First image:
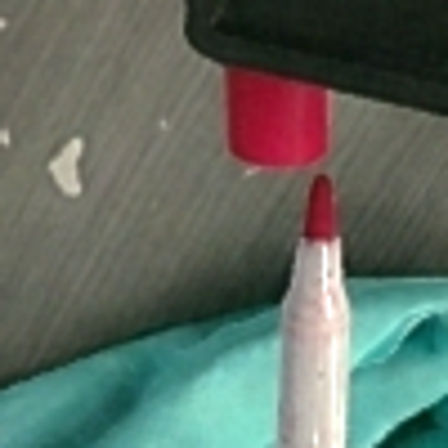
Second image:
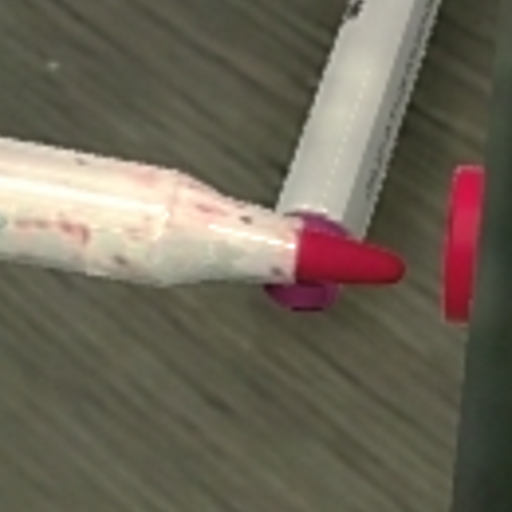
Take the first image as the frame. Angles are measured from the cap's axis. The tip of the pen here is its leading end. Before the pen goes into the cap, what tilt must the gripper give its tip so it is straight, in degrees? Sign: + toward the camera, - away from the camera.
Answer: +6°
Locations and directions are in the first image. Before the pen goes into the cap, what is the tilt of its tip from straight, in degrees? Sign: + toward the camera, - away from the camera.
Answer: -6°
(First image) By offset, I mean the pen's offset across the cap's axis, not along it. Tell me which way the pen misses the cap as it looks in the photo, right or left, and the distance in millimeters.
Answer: Right, 4.9 millimeters
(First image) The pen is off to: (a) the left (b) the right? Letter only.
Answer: b
